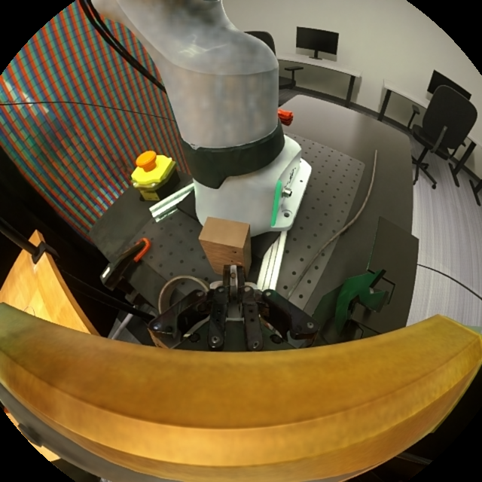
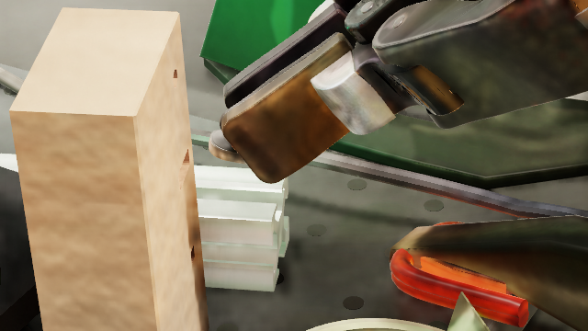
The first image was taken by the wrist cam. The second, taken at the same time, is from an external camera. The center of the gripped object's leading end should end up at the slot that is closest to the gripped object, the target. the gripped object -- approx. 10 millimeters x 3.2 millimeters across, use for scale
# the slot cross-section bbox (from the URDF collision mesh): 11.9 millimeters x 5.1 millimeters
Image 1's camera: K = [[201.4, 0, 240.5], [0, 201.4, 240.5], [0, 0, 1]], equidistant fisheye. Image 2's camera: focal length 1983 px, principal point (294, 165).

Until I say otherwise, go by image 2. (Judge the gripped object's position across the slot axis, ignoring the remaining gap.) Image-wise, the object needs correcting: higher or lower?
Lower

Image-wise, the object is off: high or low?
High

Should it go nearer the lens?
No

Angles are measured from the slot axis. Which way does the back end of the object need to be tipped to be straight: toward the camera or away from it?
The back end needs to be tipped toward the camera.

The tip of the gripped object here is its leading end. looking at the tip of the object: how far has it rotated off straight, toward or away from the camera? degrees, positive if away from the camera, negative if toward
-19.2°

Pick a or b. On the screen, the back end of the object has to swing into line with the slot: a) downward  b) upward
b

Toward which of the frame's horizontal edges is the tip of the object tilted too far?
Toward the top edge

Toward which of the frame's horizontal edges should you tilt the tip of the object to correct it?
Toward the bottom edge
